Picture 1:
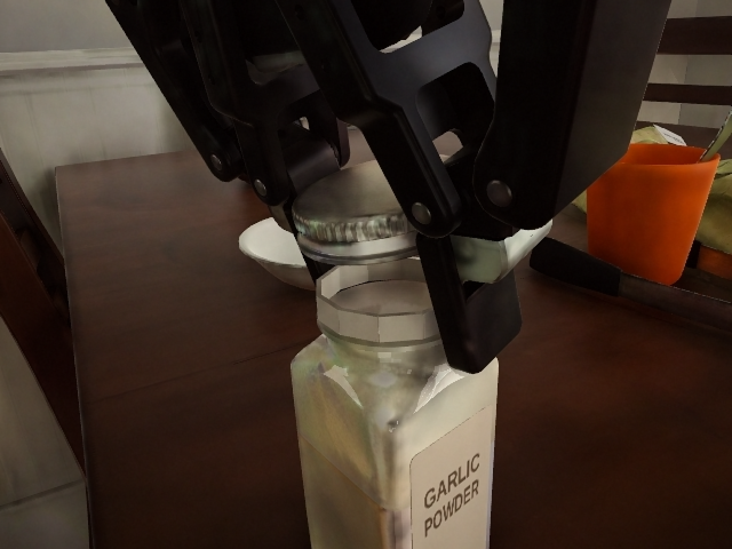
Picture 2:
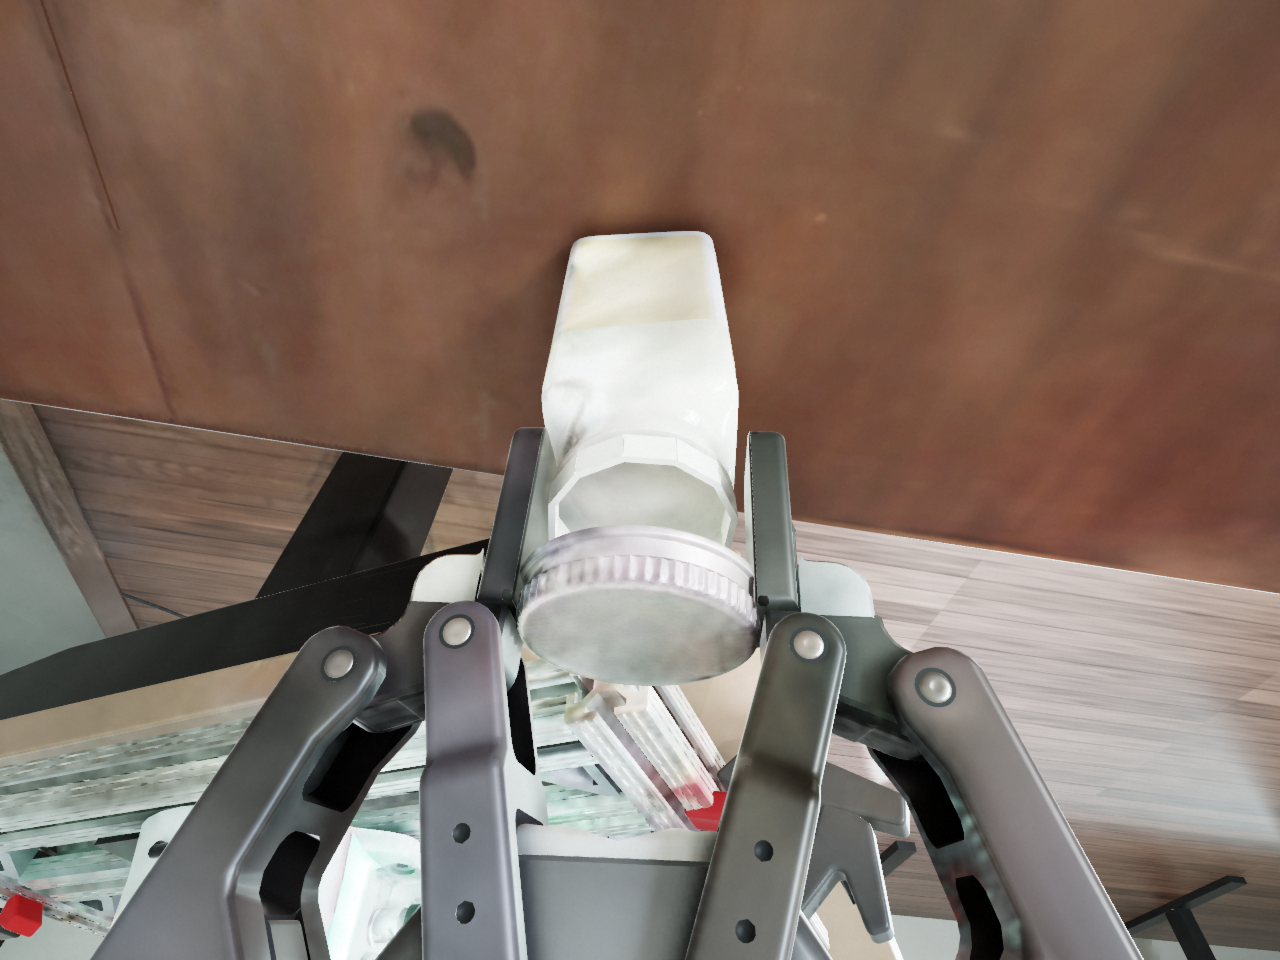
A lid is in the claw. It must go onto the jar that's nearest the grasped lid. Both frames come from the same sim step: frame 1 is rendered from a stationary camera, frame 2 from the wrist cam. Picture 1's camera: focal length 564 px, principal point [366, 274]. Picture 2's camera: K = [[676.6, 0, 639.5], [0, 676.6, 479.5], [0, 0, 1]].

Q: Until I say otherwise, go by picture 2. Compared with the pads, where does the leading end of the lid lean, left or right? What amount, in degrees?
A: 1° left
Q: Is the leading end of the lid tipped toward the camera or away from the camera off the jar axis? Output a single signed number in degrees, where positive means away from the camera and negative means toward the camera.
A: -11
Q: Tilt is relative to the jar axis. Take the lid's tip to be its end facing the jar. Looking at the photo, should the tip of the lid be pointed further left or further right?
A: It should be pointed further left.
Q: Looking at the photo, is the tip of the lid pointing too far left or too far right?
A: It's pointing too far right.
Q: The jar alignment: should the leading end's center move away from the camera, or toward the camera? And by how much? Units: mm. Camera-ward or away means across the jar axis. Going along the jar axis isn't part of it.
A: 0.1 mm toward
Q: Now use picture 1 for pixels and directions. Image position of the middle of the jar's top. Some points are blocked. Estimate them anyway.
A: [390, 282]
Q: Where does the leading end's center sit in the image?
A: [388, 222]
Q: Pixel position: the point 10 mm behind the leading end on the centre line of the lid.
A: [380, 183]
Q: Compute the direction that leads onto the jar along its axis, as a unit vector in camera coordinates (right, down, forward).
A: [0.05, 0.92, 0.38]
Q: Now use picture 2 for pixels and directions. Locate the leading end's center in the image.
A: [639, 590]
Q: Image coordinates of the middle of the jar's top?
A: [641, 529]
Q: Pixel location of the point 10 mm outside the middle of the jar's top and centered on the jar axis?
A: [640, 567]
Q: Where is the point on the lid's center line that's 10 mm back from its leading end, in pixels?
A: [636, 641]
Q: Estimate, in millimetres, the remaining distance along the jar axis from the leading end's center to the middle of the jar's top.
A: 15.5 mm
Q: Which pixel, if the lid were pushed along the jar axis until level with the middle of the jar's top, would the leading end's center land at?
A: [641, 530]
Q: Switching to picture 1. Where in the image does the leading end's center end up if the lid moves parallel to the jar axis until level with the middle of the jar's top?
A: [390, 282]
